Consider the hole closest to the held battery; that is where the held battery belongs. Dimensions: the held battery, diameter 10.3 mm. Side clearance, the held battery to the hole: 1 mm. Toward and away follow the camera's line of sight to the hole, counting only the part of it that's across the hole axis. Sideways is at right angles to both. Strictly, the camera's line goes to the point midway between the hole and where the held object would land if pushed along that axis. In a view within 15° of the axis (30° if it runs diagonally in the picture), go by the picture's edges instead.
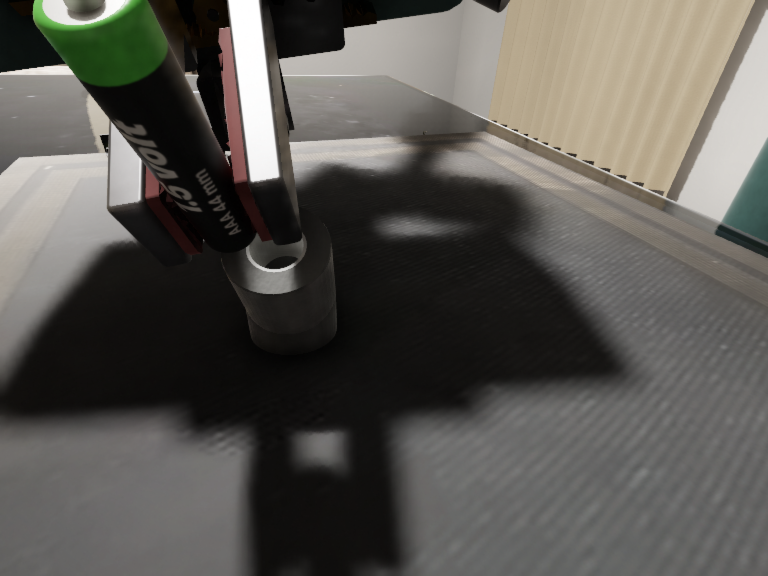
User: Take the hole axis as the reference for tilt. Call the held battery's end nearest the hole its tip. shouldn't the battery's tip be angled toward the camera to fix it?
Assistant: yes
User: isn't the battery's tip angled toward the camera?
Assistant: no
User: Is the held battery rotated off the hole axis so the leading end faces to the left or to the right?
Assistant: Right
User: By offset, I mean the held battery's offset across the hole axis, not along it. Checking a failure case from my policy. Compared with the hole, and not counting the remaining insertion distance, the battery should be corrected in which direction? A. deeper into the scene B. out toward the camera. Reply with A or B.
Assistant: A
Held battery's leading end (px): (231, 231)
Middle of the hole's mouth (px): (276, 246)
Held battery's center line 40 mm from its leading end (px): (105, 30)
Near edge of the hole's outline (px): (284, 267)
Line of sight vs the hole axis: 35 degrees
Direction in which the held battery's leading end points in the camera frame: [-0.02, 0.39, 0.92]
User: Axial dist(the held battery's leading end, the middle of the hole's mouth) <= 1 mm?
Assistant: No
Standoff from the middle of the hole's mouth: 14 mm
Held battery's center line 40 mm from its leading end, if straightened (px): (132, 10)
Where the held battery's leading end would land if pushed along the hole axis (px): (248, 268)
